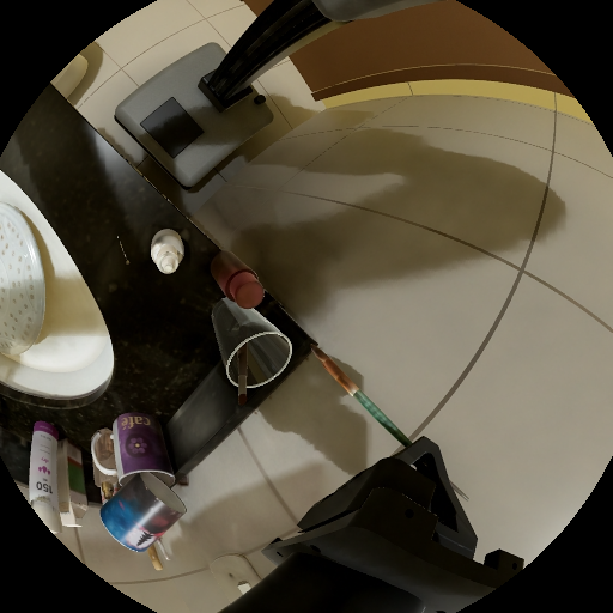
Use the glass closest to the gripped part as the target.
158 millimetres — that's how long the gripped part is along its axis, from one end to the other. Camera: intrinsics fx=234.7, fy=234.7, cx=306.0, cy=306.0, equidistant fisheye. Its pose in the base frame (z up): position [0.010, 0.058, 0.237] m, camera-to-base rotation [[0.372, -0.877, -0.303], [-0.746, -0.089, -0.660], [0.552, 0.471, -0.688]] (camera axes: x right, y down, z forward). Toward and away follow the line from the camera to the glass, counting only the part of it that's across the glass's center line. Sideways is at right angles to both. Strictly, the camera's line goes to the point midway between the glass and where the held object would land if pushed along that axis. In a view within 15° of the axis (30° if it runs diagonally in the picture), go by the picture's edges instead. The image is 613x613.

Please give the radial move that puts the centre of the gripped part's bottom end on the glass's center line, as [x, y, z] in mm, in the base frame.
[-47.1, 9.6, 0.0]
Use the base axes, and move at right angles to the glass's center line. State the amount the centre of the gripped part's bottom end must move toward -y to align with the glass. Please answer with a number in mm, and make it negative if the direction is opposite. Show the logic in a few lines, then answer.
Move to the right ≈ -41.9 mm, along [0.76, -0.65, 0.00]
Move further from the camera ≈ 23.5 mm, along [-0.65, -0.76, 0.00]
y: -41.9 × -0.65 + 23.5 × -0.76 = 9.4 mm
Answer: -9.4
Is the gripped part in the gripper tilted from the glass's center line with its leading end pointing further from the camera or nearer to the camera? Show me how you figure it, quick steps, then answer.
Leading end at (311, 344)
50 mm back along its center line: (356, 391)
If it were straight, that would be at (355, 388)
The difference has a component of 2.8 px further from the camera
At about 0.57 px/mm, that's 2.8 / 0.57 = 4.9 mm
Its tail end leans asin(4.9 / 50) = 6° that way, so its leading end points nearer to the camera
Answer: Nearer
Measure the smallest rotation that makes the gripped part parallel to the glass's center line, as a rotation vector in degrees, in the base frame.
[-4, 4, 0]
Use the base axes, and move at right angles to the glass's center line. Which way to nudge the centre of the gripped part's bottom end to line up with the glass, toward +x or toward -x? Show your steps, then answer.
Move to the right ≈ -41.9 mm, along [0.76, -0.65, 0.00]
Move further from the camera ≈ 23.5 mm, along [-0.65, -0.76, 0.00]
x: -41.9 × 0.76 + 23.5 × -0.65 = -47.1 mm
Answer: -x
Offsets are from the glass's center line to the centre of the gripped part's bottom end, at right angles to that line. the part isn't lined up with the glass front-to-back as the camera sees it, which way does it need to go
back, away from the camera
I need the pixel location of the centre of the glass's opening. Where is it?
(261, 362)
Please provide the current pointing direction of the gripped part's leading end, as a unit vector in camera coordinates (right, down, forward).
[-0.58, -0.53, 0.62]
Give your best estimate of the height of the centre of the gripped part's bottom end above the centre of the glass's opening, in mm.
37.8
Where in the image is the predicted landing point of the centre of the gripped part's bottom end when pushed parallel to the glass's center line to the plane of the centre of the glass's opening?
(286, 319)
